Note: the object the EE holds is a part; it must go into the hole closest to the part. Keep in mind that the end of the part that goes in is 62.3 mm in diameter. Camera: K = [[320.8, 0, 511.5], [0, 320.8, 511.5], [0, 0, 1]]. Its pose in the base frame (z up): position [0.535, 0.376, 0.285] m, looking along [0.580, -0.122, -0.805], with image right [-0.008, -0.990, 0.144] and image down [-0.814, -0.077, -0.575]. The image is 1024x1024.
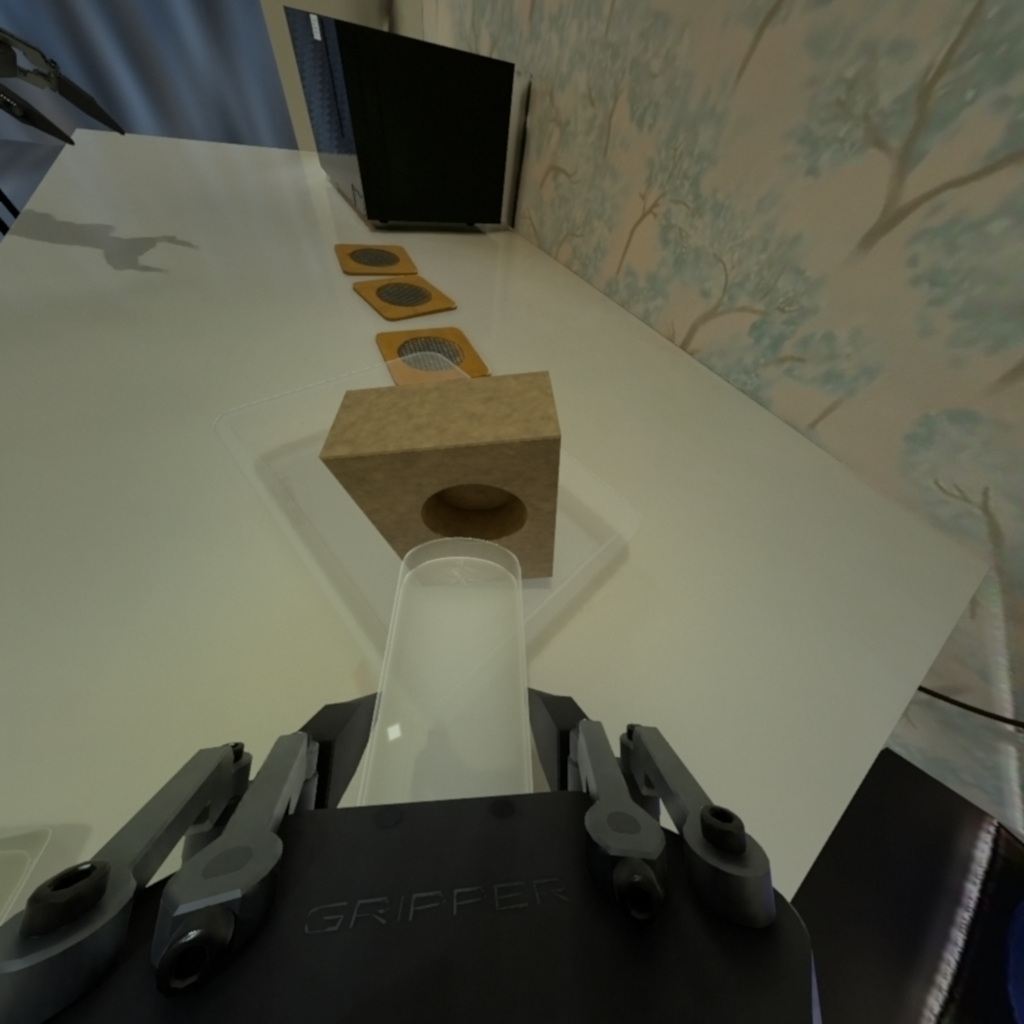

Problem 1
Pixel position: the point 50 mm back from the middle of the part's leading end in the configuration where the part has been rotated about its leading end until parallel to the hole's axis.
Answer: [458, 665]

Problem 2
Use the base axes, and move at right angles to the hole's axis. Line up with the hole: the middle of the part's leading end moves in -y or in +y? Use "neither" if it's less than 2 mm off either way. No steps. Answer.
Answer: -y

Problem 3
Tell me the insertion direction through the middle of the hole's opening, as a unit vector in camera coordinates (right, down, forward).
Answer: [-0.05, -0.82, 0.57]

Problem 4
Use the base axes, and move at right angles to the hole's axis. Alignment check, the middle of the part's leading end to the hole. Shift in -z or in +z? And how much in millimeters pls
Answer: -z, 8.6 mm

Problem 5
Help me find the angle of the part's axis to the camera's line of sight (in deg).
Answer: 63.5 degrees

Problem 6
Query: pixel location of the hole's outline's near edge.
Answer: [477, 483]

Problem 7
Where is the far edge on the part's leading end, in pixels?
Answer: [462, 586]

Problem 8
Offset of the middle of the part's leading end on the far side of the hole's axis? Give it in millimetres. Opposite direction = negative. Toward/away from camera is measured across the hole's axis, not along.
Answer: -8.7

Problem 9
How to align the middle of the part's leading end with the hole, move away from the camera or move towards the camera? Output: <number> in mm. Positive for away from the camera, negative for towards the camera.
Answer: 8.7

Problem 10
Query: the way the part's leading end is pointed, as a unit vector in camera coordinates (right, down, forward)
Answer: [-0.04, -0.81, 0.58]

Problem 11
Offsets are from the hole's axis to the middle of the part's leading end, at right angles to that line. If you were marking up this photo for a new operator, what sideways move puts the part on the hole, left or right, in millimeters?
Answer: Right, 6.3 mm

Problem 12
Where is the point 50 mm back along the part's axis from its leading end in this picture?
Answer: [456, 665]

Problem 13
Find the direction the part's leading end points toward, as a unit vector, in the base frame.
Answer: [1.00, 0.03, -0.01]

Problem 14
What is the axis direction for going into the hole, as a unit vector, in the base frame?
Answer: [1.00, 0.04, 0.00]

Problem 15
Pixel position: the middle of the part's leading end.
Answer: [462, 564]

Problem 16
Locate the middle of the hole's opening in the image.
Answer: [475, 517]

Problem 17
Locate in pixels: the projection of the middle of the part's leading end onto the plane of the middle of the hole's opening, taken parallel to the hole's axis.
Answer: [465, 509]

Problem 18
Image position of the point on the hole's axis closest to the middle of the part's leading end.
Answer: [474, 571]

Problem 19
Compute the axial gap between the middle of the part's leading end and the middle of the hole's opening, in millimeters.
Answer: 36.5 mm
